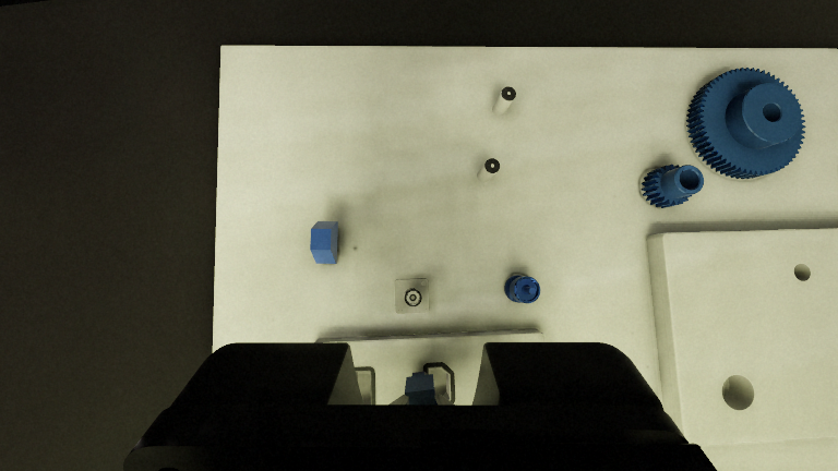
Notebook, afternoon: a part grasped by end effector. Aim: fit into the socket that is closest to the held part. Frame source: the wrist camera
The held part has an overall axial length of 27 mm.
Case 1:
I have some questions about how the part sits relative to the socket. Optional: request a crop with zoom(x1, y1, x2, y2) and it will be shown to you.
zoom(380, 340, 490, 450)
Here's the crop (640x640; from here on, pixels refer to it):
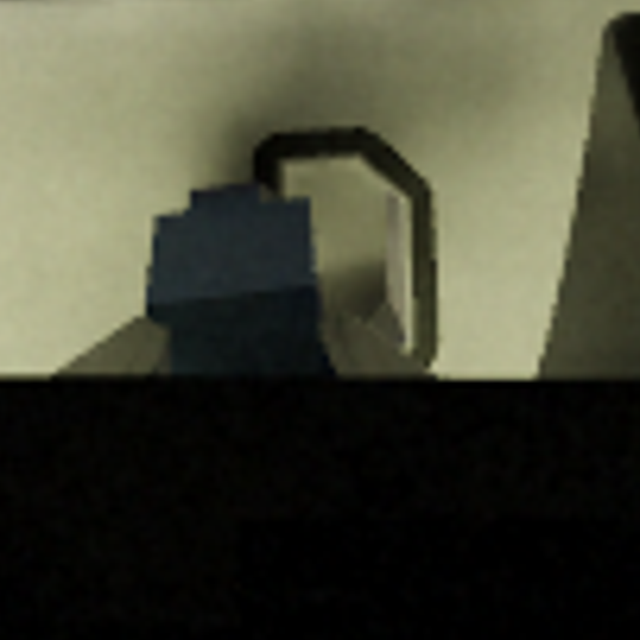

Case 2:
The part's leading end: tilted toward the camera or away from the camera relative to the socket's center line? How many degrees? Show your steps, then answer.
Leading end at (248, 282)
10 mm back along its center line: (248, 336)
If it were straight, that would be at (257, 323)
The difference has a component of 10.3 px away from the camera
At about 13.26 px/mm, that's 10.3 / 13.26 = 0.8 mm
Its tail end leans asin(0.8 / 10) = 5° that way, so its leading end points toward the camera
Answer: toward, 5 degrees

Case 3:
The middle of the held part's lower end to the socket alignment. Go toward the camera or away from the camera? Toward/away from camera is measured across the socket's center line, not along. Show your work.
Leading end at (248, 282), socket at (345, 276)
Gap along the axis ≈ 3.3 mm
Pushed straight in, it lands at (246, 270)
Its miss has a component of 36.5 px toward the camera
Scale that way ≈ 12.22 px/mm
Offset = 36.5 / 12.22 = 3.0 mm
Answer: away

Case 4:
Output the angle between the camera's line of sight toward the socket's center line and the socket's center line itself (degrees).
18 degrees

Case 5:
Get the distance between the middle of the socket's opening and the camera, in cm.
19.1 cm

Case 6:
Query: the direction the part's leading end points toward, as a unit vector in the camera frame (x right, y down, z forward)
[0.01, 0.01, 1.00]

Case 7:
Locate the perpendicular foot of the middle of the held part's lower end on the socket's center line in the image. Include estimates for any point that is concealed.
(350, 288)

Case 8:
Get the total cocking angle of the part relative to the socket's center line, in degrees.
7 degrees
